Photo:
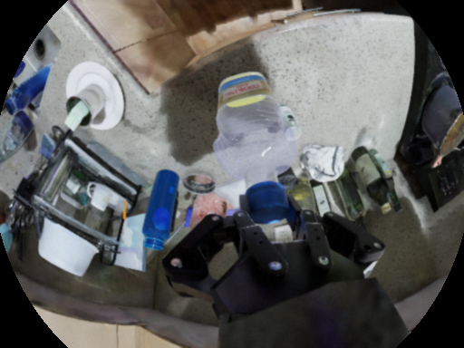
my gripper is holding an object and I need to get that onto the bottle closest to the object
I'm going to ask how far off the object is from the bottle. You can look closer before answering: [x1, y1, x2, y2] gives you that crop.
[210, 140, 310, 240]
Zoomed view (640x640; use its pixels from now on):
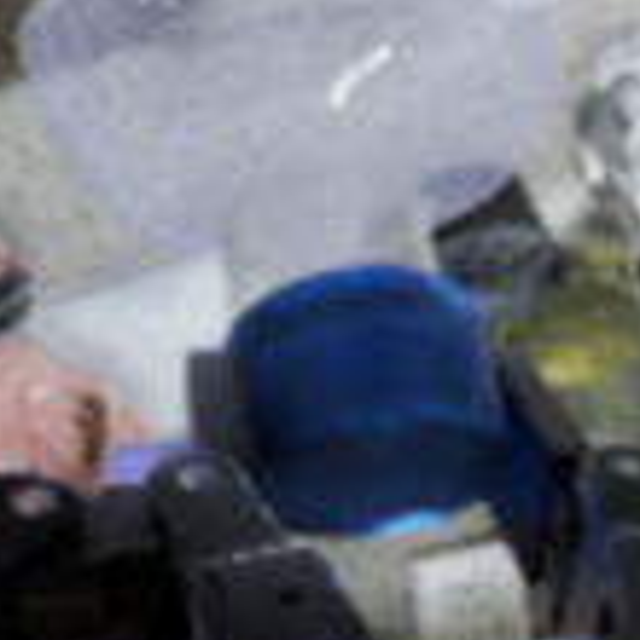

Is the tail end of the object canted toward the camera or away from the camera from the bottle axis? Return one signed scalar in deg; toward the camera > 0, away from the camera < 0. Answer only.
0

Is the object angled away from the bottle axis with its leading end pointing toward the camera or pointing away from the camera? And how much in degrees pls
0°

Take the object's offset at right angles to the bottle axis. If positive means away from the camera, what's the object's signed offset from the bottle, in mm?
-4 mm

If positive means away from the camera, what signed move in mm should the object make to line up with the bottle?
+4 mm
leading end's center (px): [351, 338]
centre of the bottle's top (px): [334, 312]
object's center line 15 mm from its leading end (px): [363, 421]
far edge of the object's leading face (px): [358, 398]
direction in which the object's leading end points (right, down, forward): [-0.02, -0.78, 0.62]
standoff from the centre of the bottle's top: 8 mm
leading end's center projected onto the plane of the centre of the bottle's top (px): [345, 298]
